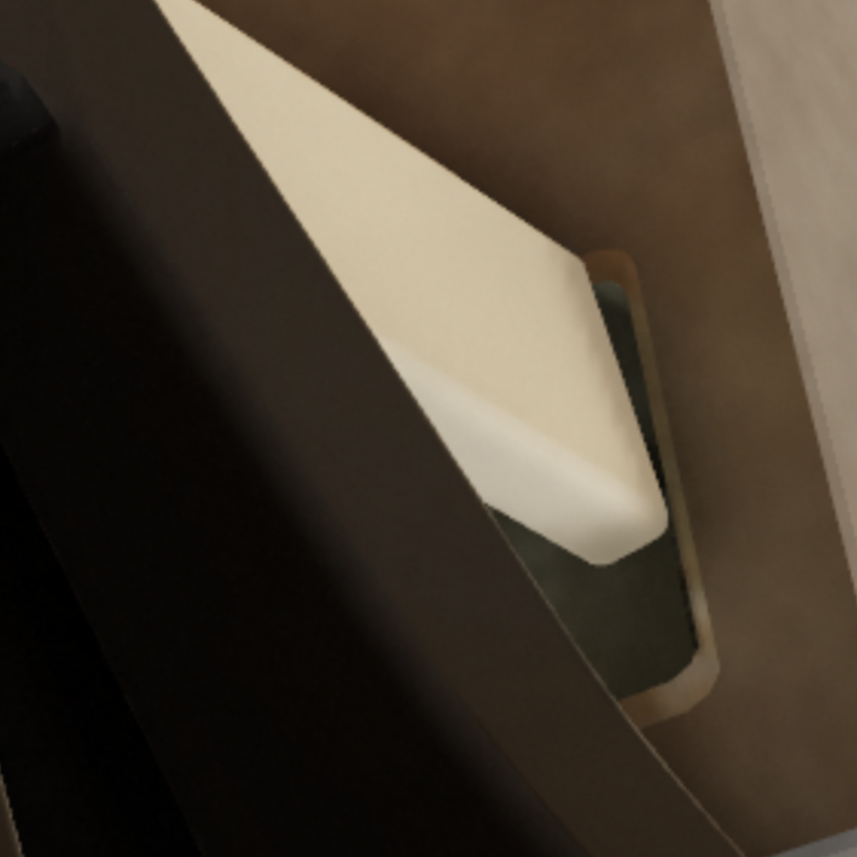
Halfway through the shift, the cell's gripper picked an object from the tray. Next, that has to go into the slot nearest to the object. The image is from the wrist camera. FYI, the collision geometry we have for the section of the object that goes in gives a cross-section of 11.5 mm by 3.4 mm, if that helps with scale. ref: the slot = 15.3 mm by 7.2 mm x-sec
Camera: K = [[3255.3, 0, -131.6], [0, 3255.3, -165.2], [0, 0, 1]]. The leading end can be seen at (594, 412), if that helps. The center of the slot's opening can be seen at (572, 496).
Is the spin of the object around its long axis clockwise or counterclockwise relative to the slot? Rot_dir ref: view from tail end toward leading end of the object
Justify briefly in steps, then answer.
Across its leading end, its midline runs from (554, 435) to (635, 389)
Matched to the slot, that would run from (553, 430) to (636, 394)
So it's rolled about 6° counterclockwise
Final answer: counterclockwise
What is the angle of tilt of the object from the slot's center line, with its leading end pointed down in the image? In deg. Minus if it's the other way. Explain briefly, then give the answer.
Leading end at (594, 412)
10 mm back along its center line: (424, 306)
If it were straight, that would be at (427, 300)
The difference has a component of 6.2 px down in the image
At about 30.63 px/mm, that's 6.2 / 30.63 = 0.2 mm
Its tail end leans asin(0.2 / 10) = 1° that way, so its leading end points up in the image
Final answer: -1
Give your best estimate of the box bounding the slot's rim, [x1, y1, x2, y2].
[454, 268, 705, 737]
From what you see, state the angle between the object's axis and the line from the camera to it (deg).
39 deg
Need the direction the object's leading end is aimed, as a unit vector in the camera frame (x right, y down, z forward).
[0.68, 0.45, 0.57]
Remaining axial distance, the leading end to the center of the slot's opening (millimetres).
1.0 mm
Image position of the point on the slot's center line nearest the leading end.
(556, 486)
